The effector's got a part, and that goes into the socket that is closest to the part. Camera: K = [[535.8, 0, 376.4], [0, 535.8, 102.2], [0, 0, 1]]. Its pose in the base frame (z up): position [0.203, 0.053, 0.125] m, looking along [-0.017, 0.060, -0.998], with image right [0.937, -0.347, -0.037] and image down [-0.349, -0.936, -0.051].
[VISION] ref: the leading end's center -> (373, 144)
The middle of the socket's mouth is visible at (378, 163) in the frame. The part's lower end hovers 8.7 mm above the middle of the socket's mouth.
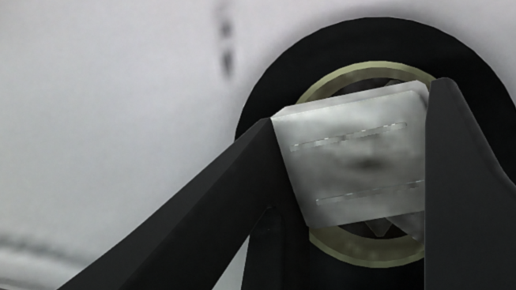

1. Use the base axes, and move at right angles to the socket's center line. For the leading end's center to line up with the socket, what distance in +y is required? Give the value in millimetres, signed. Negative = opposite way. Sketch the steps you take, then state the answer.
Move right ≈ 0.5 mm, along [0.94, -0.35, 0.00]
Move down in the image ≈ 3.8 mm, along [-0.35, -0.94, 0.00]
y: 0.5 × -0.35 + 3.8 × -0.94 = -3.7 mm
Answer: -3.7
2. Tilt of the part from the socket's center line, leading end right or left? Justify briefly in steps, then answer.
Leading end at (373, 144)
10 mm back along its center line: (362, 164)
If it were straight, that would be at (371, 146)
The difference has a component of 8.8 px left
At about 6.33 px/mm, that's 8.8 / 6.33 = 1.4 mm
Its tail end leans asin(1.4 / 10) = 8° that way, so its leading end points right
Answer: Right
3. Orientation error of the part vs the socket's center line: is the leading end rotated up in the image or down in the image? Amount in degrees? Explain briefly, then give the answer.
Leading end at (373, 144)
10 mm back along its center line: (362, 164)
If it were straight, that would be at (371, 146)
The difference has a component of 18.3 px down in the image
At about 6.36 px/mm, that's 18.3 / 6.36 = 2.9 mm
Its tail end leans asin(2.9 / 10) = 17° that way, so its leading end points up in the image
Answer: Up, 17°
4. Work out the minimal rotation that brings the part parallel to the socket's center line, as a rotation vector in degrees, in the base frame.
[-13, 13, 0]
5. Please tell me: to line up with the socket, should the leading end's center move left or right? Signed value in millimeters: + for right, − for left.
0.5
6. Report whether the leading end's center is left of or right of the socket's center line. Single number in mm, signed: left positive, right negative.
0.5
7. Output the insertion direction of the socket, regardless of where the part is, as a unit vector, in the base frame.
[0.00, 0.00, -1.00]
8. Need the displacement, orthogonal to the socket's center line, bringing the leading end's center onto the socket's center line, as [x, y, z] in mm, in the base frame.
[-0.9, -3.7, 0.0]
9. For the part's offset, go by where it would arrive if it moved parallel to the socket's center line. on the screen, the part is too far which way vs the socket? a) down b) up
b
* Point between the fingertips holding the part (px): (364, 125)
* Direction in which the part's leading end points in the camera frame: [0.17, -0.24, 0.95]
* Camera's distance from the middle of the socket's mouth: 10.3 cm
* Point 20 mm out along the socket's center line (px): (373, 171)
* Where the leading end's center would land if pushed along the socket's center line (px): (375, 143)
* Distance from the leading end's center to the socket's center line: 3.8 mm
